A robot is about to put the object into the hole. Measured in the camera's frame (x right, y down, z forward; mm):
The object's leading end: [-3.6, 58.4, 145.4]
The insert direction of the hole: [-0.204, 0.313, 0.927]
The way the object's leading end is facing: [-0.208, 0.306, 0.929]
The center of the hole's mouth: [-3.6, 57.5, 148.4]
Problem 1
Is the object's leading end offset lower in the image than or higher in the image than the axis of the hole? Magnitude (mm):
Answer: Lower, 1.9 mm
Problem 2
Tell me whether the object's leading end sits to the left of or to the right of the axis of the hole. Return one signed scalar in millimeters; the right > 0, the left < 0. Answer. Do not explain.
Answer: -0.5
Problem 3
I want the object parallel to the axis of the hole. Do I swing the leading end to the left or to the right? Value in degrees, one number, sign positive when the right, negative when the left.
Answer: 0
